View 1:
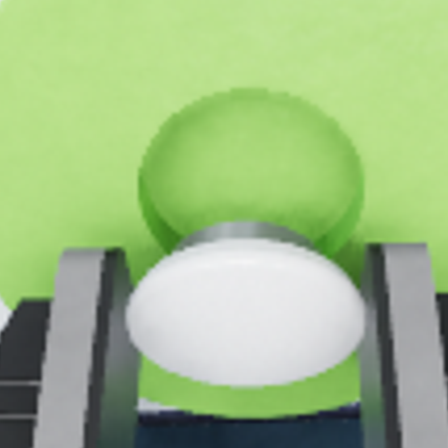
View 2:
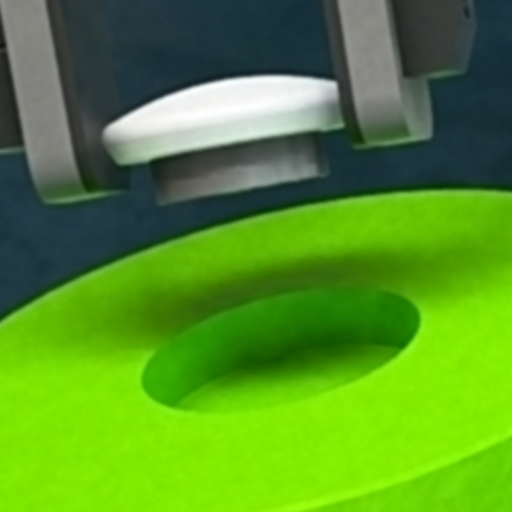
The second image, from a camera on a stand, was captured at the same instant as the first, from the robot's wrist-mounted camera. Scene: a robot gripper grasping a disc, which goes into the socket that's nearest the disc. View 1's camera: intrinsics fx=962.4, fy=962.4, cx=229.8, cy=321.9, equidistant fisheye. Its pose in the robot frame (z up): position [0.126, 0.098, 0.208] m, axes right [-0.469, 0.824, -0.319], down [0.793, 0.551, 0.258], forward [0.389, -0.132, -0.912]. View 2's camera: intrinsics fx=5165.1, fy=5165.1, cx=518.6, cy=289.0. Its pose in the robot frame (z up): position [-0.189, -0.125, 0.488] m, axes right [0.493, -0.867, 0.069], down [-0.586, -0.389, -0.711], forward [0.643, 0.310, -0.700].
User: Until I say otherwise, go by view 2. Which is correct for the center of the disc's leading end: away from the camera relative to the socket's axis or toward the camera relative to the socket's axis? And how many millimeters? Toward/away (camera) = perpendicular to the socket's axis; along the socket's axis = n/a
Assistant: Toward, 0.5 mm
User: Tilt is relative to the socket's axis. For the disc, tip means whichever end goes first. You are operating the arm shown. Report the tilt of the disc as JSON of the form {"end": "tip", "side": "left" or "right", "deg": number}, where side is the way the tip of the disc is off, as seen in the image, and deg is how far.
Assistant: {"end": "tip", "side": "left", "deg": 4}
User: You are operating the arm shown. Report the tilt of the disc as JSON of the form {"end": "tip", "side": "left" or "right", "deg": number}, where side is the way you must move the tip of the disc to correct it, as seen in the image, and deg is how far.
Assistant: {"end": "tip", "side": "right", "deg": 4}
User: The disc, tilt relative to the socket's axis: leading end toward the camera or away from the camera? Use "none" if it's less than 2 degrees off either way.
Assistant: Toward
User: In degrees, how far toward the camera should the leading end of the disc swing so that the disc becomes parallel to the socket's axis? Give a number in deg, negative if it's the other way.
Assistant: -21
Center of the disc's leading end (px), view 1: [246, 268]
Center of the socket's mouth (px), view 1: [251, 192]
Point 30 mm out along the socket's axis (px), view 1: [249, 323]
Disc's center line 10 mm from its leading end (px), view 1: [246, 338]
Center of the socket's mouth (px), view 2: [280, 348]
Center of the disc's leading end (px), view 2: [243, 189]
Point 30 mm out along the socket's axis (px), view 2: [218, 100]
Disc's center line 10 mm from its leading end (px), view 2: [227, 99]
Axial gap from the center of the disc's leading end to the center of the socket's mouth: 19.5 mm
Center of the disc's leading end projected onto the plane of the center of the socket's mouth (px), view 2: [283, 349]
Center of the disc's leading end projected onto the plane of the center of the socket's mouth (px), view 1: [248, 190]
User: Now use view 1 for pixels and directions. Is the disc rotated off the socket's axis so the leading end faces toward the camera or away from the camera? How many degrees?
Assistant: Toward, 21 degrees
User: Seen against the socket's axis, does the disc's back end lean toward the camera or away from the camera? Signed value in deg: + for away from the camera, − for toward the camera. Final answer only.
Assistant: 21
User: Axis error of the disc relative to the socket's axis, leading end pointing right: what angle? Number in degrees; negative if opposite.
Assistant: -1
